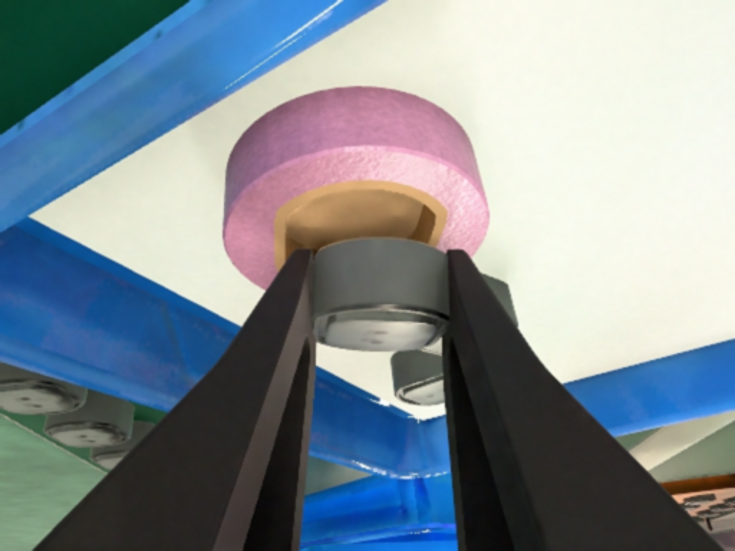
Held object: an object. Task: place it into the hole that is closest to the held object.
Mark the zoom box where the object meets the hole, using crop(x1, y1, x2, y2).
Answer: crop(160, 70, 520, 430)
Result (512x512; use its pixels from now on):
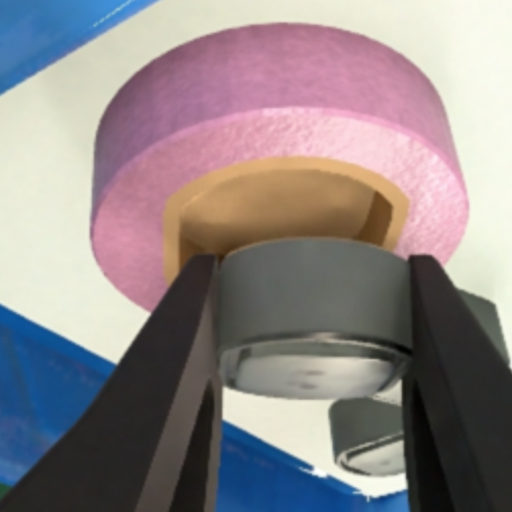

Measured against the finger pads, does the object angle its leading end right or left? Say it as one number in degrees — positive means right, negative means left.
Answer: 0

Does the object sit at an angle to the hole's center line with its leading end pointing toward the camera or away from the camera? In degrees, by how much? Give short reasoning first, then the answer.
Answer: Leading end at (312, 278)
10 mm back along its center line: (312, 350)
If it were straight, that would be at (320, 345)
The difference has a component of 6.2 px away from the camera
At about 3.7 px/mm, that's 6.2 / 3.7 = 1.7 mm
Its tail end leans asin(1.7 / 10) = 10° that way, so its leading end points toward the camera
So: 10 degrees toward

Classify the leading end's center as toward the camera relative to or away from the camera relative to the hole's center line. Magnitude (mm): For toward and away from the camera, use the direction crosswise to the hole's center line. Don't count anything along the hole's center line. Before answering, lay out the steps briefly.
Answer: Leading end at (312, 278), hole at (282, 246)
Gap along the axis ≈ 3.8 mm
Pushed straight in, it lands at (309, 254)
Its miss has a component of 11.1 px away from the camera
Scale that way ≈ 4.3 px/mm
Offset = 11.1 / 4.3 = 2.6 mm
So: 2.6 mm away

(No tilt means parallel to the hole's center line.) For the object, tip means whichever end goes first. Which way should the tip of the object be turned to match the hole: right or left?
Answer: Left

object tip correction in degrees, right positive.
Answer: -6
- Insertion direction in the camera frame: [-0.09, -0.85, 0.53]
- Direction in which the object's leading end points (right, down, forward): [0.01, -0.93, 0.37]
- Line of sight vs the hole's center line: 55 degrees
